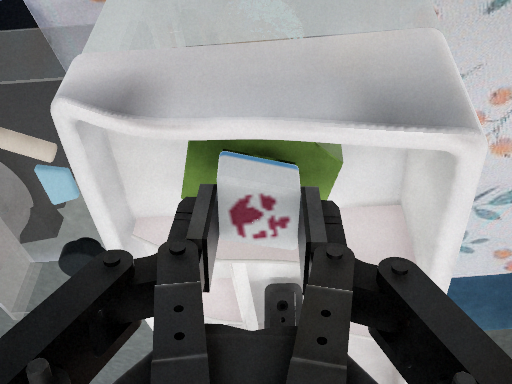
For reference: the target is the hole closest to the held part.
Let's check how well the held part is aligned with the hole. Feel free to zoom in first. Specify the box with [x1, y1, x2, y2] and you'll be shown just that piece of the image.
[170, 50, 370, 250]
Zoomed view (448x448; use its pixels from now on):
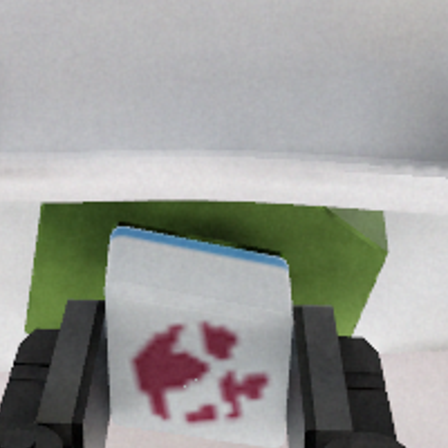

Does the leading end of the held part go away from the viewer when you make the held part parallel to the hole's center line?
no

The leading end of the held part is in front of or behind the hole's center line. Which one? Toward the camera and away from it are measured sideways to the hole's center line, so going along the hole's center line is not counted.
in front

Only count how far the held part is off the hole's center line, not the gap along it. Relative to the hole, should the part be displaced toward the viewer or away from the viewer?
Away from the viewer
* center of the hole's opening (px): (198, 296)
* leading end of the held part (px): (199, 305)
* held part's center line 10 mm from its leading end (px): (199, 341)
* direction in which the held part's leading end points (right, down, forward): [0.00, -0.62, 0.79]
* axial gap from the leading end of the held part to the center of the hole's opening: 12.0 mm
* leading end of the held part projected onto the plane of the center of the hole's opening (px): (201, 259)
